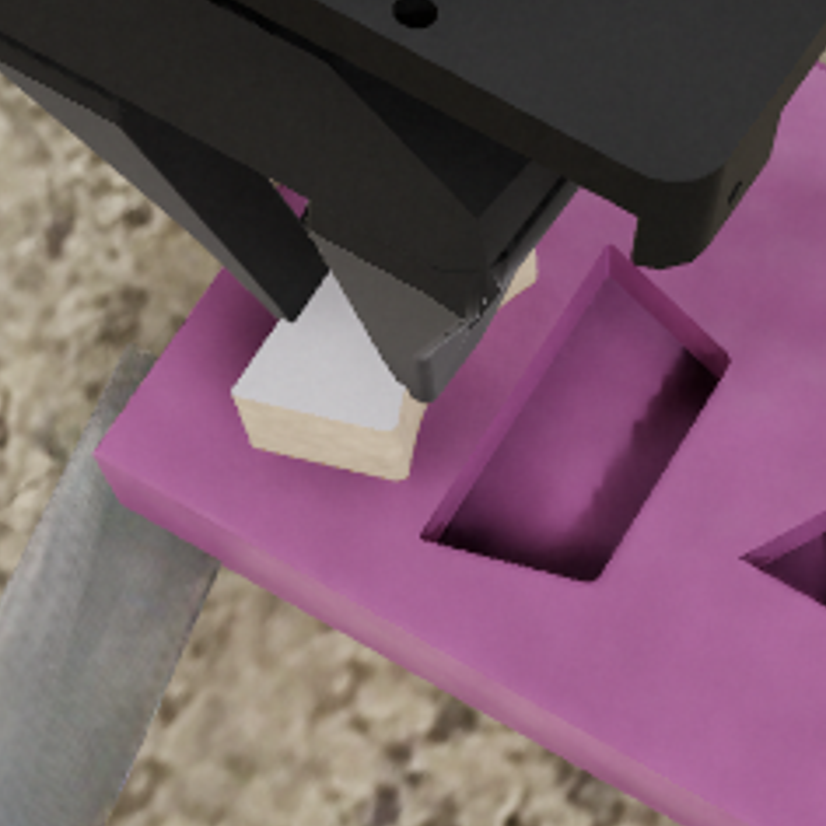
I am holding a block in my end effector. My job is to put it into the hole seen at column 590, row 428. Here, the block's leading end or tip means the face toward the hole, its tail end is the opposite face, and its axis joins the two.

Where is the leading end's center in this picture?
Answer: (408, 342)
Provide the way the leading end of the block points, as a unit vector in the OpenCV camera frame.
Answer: [-0.06, 0.27, 0.96]
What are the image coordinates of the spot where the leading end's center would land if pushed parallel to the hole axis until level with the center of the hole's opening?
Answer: (409, 345)
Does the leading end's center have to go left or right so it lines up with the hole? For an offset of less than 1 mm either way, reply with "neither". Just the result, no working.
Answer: right
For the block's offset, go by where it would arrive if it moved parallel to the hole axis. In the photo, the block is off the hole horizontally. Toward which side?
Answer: The left side
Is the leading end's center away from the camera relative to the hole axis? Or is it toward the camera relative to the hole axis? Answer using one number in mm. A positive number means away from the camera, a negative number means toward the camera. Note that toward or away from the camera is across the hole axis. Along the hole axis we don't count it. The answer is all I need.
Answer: +14.3
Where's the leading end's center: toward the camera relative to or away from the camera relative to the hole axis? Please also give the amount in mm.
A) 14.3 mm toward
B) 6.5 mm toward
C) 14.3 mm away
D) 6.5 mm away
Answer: C
